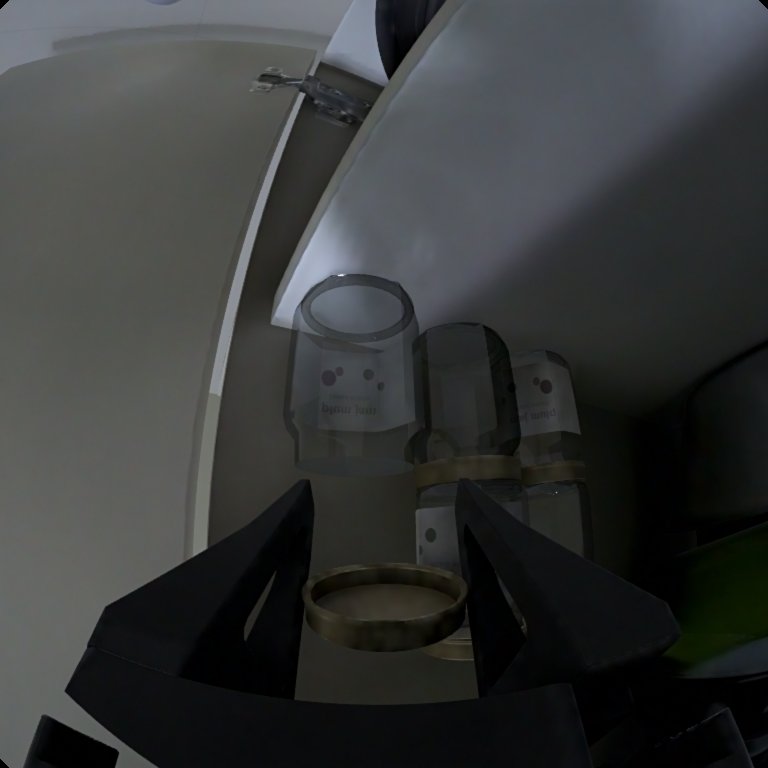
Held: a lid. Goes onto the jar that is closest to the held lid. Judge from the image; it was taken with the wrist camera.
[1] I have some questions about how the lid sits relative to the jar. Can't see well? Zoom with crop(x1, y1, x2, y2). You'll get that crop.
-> crop(220, 370, 550, 700)
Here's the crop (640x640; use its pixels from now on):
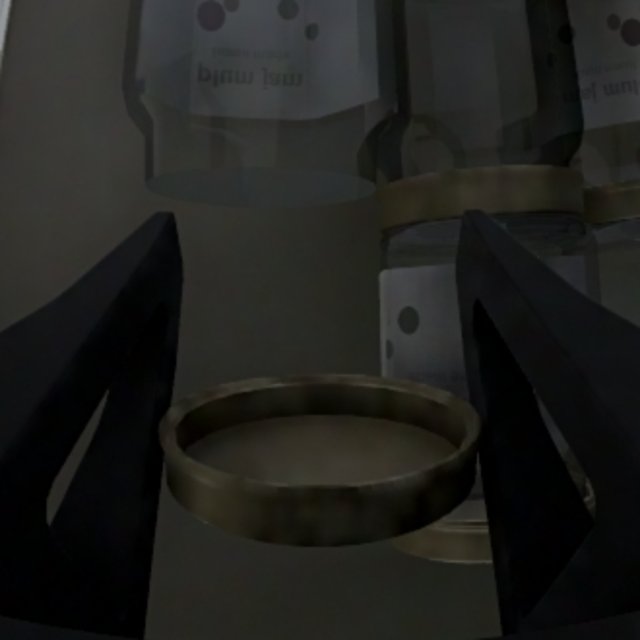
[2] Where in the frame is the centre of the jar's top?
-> (260, 191)
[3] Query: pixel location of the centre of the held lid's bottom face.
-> (320, 419)
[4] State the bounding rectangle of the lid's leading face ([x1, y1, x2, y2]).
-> [158, 372, 483, 488]
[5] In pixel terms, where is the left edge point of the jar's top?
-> (145, 188)
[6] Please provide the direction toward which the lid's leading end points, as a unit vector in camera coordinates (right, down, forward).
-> [-0.01, -0.98, 0.18]
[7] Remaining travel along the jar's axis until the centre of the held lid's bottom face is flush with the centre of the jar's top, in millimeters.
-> 38 mm
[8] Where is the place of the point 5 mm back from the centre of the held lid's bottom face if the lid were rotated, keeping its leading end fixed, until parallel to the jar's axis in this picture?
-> (320, 450)
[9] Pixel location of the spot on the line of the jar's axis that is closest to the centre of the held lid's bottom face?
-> (259, 406)
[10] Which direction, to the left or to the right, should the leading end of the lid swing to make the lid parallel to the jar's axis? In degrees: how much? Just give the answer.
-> 1 degree right
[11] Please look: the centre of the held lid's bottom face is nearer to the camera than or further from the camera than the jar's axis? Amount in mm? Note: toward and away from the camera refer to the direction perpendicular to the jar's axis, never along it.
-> 15 mm nearer
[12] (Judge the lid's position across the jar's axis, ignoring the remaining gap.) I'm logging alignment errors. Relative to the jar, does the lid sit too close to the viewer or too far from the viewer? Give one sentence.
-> It sits too close to the viewer.
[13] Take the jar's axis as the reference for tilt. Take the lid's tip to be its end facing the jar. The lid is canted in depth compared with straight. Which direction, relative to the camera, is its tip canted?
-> Toward the camera
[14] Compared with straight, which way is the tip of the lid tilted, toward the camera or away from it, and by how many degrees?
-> Toward the camera, 13°
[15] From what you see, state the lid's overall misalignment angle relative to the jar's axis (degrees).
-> 13
